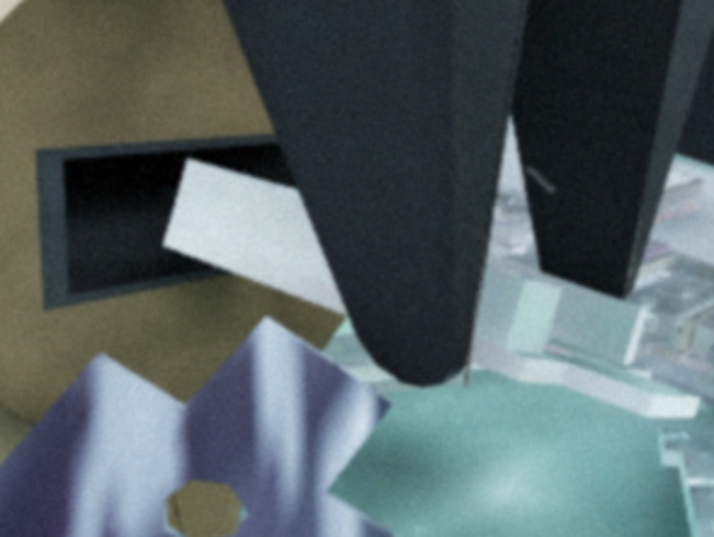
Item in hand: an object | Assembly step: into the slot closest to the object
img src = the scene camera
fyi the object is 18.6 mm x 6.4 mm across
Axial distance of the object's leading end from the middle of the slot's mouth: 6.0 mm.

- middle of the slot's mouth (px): (205, 210)
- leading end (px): (268, 223)
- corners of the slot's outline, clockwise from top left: (62, 159), (319, 139), (313, 248), (68, 295)
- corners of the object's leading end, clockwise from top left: (178, 155), (360, 207), (340, 277), (154, 242)
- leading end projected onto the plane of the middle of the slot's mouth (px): (211, 198)
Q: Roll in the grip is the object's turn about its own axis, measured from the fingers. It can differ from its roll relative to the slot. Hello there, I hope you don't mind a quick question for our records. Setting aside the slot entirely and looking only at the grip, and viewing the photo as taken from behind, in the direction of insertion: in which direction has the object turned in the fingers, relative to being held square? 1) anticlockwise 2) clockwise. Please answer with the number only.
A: 2
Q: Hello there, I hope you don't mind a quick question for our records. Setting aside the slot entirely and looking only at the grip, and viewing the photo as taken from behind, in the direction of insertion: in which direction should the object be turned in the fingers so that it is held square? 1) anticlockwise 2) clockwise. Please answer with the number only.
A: 1
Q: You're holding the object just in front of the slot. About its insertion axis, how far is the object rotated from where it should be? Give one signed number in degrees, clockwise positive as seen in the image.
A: +19°
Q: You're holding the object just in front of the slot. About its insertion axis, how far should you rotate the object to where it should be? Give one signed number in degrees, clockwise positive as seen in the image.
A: -19°
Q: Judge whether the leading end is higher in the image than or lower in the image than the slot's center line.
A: higher
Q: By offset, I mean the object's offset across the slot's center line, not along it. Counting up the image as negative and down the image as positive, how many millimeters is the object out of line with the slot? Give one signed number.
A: -1 mm
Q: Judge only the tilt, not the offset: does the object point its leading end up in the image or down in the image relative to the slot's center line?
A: down
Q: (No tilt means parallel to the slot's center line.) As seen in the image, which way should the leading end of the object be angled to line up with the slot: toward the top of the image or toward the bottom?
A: top
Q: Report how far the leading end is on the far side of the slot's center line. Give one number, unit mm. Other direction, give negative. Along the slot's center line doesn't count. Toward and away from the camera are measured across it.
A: 0
